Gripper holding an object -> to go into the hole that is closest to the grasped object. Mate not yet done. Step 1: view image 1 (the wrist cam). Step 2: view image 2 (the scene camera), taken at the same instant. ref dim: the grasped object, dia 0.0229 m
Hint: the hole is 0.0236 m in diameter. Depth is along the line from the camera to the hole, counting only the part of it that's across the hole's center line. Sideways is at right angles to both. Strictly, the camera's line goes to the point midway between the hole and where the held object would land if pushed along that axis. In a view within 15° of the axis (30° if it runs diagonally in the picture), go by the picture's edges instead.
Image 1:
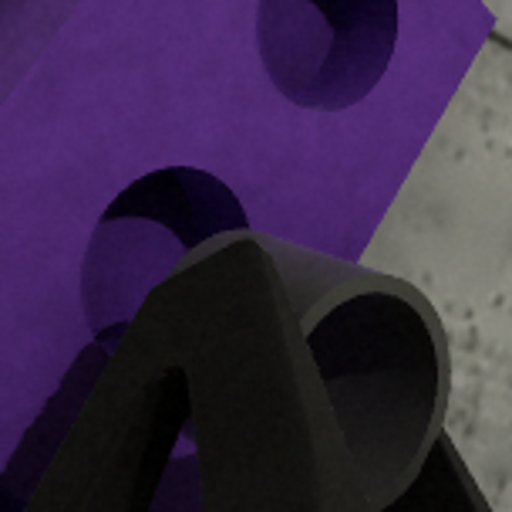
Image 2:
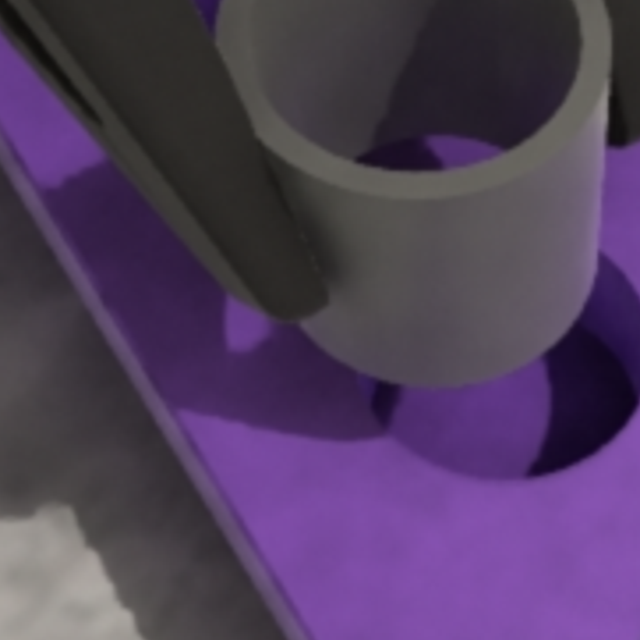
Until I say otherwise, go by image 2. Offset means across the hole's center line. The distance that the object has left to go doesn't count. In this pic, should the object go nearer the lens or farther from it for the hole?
Nearer

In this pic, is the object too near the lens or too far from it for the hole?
Too far

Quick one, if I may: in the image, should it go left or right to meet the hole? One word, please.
right
